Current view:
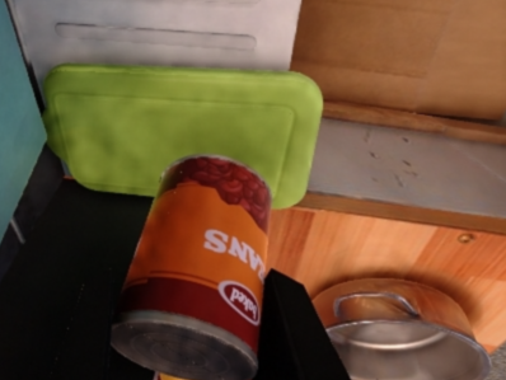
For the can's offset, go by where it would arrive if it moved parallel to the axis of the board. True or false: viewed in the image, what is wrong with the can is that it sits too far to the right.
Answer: True
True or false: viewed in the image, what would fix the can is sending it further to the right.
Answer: False
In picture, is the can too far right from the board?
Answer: Yes
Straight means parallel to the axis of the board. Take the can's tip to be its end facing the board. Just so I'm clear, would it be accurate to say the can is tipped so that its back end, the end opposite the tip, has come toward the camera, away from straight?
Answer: No
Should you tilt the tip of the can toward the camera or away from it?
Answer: away
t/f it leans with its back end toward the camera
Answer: false
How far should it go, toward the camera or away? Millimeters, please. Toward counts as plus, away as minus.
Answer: -9.4 mm
